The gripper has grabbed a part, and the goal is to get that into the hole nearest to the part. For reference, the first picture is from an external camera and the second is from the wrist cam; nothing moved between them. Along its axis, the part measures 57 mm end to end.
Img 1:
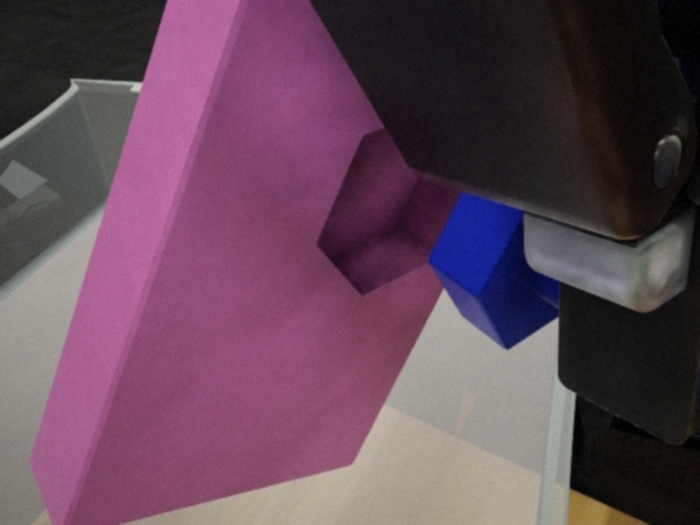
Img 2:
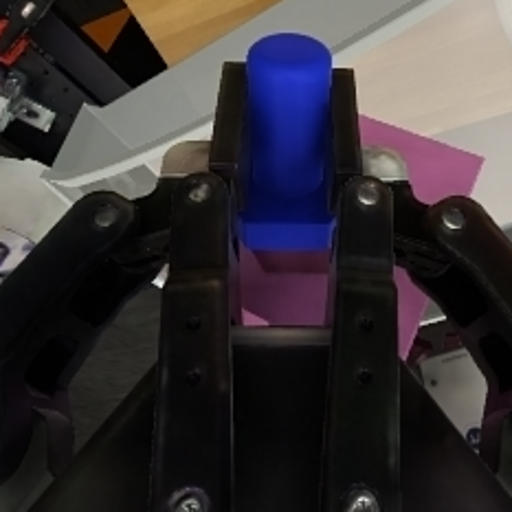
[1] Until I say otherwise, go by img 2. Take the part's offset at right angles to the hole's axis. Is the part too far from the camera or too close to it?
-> Too close to the camera, by 10.9 mm.

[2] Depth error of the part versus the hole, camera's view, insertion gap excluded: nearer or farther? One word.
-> nearer
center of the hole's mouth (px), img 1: (404, 205)
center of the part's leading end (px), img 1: (517, 212)
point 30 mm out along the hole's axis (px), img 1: (500, 268)
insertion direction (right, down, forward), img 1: [-0.60, -0.50, 0.63]
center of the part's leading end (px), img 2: (287, 200)
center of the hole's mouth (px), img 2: (298, 228)
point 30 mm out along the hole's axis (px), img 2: (301, 176)
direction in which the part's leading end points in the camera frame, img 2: [-0.05, 0.71, 0.71]
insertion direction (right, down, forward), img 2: [-0.05, 0.70, 0.71]
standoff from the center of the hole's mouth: 28.1 mm
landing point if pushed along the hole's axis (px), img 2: (286, 249)
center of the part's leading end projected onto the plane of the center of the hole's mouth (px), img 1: (423, 158)
